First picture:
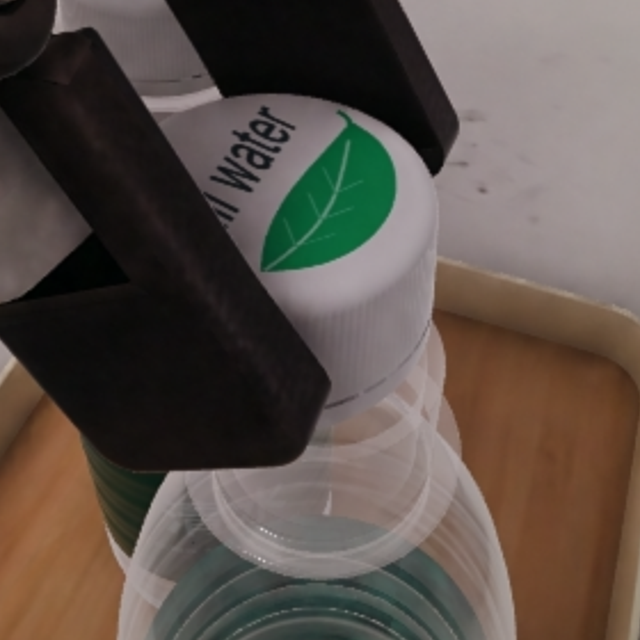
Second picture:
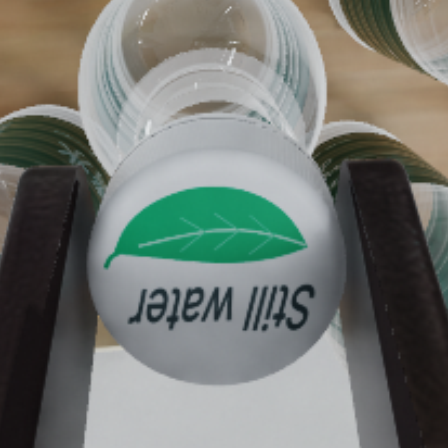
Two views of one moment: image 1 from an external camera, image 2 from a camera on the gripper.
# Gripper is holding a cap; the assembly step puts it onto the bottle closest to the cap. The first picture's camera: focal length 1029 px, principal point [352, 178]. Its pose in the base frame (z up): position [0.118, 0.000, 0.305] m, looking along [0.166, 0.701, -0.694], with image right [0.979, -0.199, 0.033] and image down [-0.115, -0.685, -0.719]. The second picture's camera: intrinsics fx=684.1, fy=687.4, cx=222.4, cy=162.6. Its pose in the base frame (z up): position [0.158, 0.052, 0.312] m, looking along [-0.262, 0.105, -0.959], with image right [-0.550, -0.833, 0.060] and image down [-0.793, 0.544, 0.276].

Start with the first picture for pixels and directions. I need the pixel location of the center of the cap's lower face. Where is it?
[272, 304]
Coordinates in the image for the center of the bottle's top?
[325, 354]
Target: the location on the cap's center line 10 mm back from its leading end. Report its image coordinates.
[271, 233]
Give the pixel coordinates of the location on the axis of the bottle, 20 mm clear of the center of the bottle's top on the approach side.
[328, 223]
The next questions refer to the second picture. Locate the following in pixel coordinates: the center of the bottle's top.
[216, 174]
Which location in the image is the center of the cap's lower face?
[218, 225]
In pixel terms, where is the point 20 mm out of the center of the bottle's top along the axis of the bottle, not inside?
[225, 223]
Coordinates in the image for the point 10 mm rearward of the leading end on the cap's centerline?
[217, 255]
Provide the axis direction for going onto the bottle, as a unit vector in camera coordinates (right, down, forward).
[-0.06, -0.28, 0.96]
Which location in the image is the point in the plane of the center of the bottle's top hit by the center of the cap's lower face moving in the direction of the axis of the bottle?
[216, 212]
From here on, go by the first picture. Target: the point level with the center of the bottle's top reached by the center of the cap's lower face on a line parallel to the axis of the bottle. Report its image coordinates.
[273, 335]
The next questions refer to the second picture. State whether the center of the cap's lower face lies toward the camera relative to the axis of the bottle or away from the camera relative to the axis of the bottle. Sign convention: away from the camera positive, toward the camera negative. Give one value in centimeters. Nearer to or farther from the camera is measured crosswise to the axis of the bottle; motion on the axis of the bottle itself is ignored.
0.6
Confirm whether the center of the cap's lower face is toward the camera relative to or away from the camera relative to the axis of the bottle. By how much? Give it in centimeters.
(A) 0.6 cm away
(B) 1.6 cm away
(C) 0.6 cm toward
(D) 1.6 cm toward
A
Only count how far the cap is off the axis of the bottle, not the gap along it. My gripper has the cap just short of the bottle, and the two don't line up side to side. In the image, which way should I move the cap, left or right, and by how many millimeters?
Right, 1 mm
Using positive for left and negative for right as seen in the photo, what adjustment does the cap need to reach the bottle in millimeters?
-1 mm
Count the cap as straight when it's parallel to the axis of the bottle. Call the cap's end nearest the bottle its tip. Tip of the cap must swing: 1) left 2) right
1
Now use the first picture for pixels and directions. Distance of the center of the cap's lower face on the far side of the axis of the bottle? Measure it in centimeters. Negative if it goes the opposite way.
0.3
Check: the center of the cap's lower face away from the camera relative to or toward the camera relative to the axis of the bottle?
Away
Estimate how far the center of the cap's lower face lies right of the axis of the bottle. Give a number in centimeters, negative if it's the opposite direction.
-0.5
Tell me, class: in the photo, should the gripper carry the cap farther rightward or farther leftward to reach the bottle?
It should carry it farther rightward.
